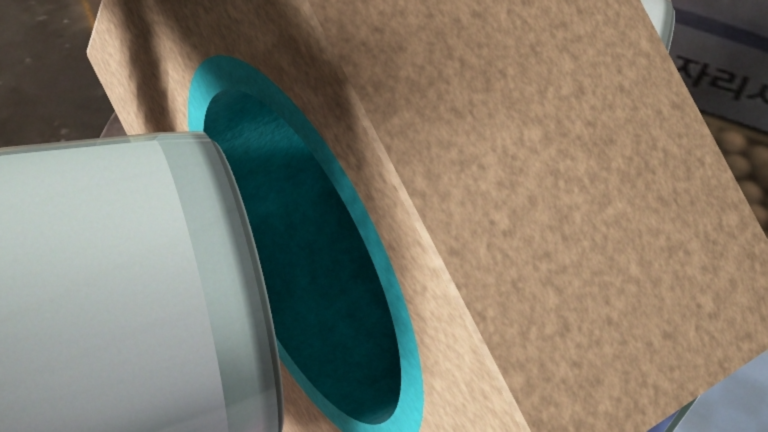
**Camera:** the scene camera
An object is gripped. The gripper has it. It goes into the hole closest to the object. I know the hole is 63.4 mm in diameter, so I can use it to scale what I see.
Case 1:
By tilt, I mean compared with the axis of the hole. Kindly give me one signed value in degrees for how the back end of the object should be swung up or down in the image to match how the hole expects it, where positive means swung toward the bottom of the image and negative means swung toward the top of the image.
+13.2°

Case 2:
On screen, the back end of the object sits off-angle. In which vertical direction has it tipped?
Up

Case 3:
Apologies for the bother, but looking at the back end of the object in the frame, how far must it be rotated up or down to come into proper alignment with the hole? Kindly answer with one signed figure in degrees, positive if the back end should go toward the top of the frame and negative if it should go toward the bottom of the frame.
-13.2°

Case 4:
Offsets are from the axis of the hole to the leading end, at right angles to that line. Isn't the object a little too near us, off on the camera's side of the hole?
Yes

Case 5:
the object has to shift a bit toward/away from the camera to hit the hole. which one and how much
away, 6.2 mm

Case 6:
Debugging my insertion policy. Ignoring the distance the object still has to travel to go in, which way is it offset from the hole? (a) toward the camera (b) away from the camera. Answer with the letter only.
a

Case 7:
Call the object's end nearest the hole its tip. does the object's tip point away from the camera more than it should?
no

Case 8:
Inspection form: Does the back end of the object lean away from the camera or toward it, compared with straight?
The back end leans 8.6° away from the camera.
